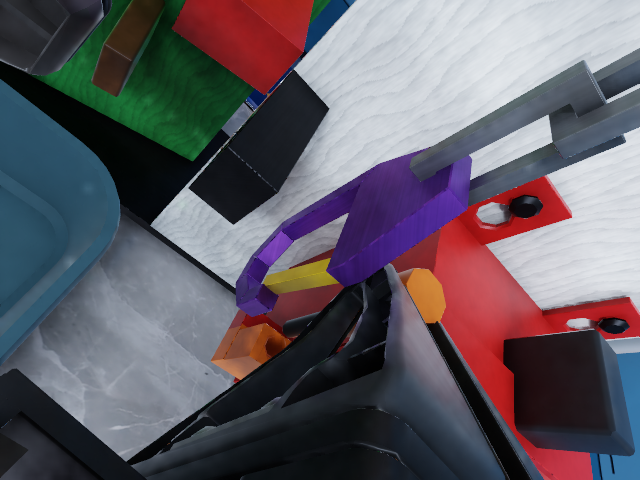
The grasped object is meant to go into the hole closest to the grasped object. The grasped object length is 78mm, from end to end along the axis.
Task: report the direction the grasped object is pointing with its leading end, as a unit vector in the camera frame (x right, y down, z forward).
[-0.57, 0.31, 0.76]
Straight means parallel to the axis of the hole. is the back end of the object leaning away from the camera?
no
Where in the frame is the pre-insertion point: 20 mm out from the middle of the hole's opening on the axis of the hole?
(302, 341)
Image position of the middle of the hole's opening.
(275, 346)
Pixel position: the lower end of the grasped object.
(285, 330)
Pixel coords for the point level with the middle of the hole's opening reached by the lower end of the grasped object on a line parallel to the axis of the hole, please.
(272, 333)
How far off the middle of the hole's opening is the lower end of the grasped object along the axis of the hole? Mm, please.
10.1 mm
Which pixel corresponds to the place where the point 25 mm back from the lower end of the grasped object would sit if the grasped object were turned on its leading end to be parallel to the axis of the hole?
(322, 321)
